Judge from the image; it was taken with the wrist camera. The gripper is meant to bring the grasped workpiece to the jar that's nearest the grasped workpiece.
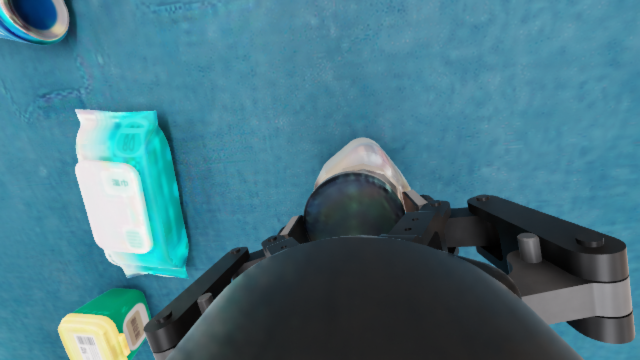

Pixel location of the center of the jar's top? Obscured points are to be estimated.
[362, 205]
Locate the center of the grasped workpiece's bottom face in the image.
[354, 218]
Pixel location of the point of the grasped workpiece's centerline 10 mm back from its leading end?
[354, 223]
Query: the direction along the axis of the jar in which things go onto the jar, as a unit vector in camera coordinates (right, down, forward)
[0.12, -0.30, 0.95]
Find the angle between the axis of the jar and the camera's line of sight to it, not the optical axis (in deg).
23°
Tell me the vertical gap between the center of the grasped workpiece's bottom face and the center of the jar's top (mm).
20 mm
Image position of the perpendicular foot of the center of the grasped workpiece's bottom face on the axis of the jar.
[363, 217]
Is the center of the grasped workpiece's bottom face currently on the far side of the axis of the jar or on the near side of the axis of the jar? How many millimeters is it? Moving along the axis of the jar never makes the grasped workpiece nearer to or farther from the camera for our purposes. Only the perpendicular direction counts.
0 mm
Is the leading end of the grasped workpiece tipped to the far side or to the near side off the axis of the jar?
far side
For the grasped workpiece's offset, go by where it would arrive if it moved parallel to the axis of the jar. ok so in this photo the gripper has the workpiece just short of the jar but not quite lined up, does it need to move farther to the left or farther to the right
farther to the right
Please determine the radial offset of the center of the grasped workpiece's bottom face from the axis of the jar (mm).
7 mm
